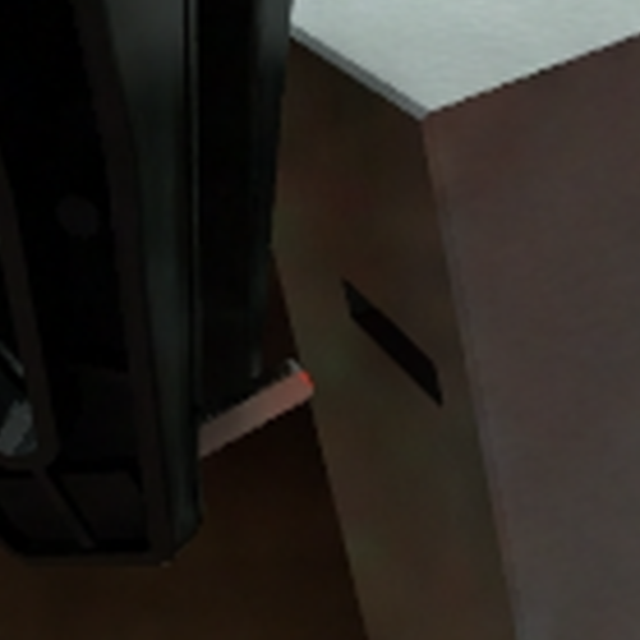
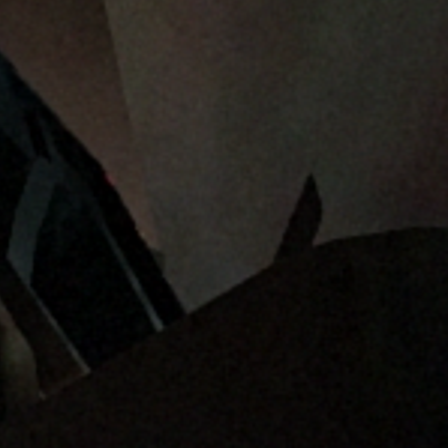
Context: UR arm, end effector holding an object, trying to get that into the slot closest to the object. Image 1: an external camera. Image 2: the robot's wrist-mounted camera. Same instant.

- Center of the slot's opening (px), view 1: (389, 338)
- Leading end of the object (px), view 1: (303, 374)
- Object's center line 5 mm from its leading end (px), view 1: (243, 408)
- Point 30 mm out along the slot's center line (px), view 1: (3, 481)
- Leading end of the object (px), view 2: (157, 282)
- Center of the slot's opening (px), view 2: (273, 297)
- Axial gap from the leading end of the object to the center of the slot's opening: 6.8 mm
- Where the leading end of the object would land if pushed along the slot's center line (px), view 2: (272, 297)
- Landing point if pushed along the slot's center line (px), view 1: (391, 342)
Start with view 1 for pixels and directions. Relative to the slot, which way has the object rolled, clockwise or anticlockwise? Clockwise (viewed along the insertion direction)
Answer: Anticlockwise
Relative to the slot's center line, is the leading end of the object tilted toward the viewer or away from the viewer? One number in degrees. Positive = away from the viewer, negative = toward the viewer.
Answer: -11
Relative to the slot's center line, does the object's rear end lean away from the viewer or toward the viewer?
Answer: Away
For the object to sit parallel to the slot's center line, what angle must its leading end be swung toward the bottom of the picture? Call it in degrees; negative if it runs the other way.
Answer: 9
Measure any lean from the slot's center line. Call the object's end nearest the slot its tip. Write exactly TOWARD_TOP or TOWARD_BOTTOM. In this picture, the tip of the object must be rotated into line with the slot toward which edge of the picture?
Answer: TOWARD_BOTTOM
